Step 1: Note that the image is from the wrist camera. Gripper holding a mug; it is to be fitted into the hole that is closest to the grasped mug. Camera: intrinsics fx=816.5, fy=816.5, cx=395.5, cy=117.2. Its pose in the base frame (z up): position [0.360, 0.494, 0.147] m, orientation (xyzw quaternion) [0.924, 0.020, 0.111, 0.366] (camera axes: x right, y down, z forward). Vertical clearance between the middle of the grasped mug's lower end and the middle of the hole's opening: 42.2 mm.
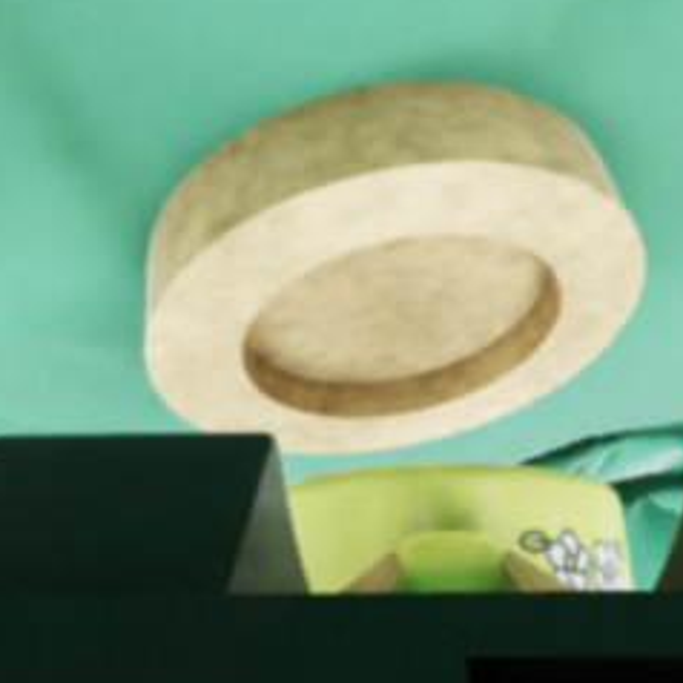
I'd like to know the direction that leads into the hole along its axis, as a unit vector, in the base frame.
[0.00, 0.00, -1.00]
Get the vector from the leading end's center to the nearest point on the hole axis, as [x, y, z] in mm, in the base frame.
[-1.3, 4.3, 0.0]
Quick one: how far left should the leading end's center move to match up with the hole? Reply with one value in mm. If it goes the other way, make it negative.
+0.2
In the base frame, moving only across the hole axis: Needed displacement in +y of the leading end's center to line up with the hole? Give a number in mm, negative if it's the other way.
+4.3
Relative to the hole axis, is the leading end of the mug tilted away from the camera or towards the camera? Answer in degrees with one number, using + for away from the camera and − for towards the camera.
-11
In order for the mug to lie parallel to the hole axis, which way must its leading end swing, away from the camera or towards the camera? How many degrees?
11° away
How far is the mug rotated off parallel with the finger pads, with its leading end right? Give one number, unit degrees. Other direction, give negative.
0
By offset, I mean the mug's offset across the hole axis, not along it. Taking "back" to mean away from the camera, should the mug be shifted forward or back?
forward
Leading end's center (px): (443,496)
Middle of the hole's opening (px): (405,337)
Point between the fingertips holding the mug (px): (445,573)
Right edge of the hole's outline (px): (562,299)
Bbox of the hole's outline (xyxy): [241, 234, 561, 418]
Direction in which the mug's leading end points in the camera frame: [0.00, -0.83, 0.56]
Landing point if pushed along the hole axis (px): (408,345)
